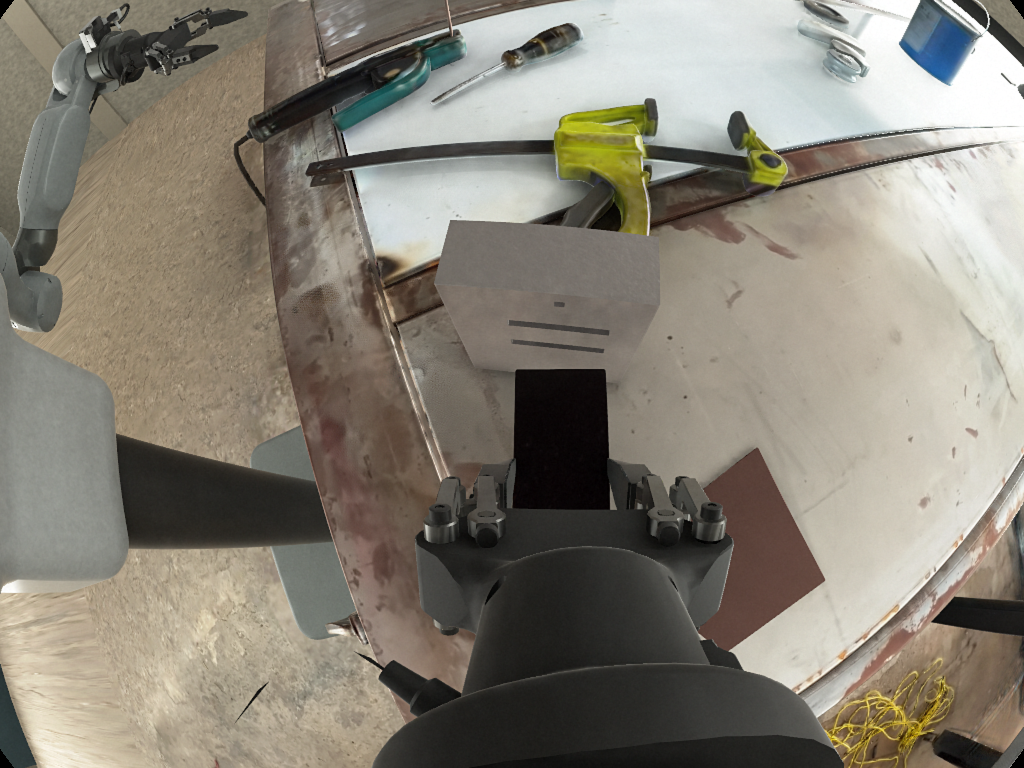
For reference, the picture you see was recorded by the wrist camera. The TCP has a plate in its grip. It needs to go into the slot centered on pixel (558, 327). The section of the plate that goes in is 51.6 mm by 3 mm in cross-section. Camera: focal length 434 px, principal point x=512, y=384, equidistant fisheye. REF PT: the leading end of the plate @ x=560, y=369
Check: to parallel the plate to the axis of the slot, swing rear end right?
no

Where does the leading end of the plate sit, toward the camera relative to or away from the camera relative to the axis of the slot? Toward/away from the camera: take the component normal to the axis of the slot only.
away

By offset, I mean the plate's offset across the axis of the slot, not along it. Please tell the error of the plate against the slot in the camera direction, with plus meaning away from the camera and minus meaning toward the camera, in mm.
+21.2 mm

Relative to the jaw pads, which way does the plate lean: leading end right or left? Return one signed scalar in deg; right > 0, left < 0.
0

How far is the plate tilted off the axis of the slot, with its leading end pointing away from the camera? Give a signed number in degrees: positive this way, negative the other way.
1

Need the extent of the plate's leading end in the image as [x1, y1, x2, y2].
[515, 368, 605, 370]

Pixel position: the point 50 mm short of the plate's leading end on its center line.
x=561, y=457

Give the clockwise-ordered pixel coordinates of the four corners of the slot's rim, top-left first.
x=506, y=319, x=610, y=330, x=609, y=335, x=507, y=325

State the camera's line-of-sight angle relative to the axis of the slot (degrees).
66°

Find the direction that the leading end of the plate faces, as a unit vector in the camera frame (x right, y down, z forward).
[0.02, -0.95, 0.31]

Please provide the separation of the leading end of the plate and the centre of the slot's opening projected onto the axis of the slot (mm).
16.4 mm

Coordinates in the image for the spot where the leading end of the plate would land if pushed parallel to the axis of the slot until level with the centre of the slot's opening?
x=563, y=343

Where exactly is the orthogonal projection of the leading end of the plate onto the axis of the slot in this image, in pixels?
x=555, y=355
